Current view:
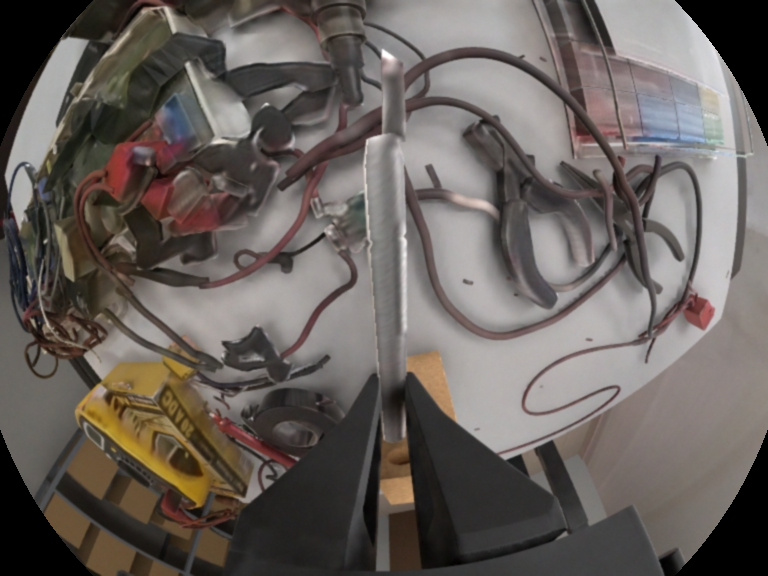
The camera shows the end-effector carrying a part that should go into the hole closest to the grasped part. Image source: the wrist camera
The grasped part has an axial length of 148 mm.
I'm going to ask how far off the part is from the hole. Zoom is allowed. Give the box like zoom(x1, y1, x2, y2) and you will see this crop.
zoom(320, 370, 440, 490)
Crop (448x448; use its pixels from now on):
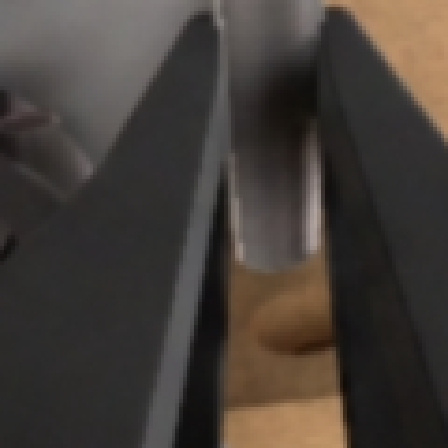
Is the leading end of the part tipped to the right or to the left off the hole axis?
Left
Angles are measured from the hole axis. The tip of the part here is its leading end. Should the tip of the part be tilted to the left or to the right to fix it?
The tip should be tilted to the right.
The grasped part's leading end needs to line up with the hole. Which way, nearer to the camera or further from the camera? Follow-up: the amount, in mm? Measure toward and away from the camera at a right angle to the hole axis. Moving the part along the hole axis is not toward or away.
9 mm nearer
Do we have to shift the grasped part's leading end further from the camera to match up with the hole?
No
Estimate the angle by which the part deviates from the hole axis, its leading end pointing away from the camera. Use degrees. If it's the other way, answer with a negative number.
8
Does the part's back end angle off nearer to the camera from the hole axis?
Yes
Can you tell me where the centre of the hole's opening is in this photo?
[306, 320]
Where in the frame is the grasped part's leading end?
[274, 258]
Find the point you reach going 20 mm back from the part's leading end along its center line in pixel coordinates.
[272, 177]
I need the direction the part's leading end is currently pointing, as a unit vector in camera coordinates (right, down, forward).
[0.04, 0.86, 0.51]
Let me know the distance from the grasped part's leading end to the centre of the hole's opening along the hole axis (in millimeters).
3
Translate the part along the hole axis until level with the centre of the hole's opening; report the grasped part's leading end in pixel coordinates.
[279, 268]
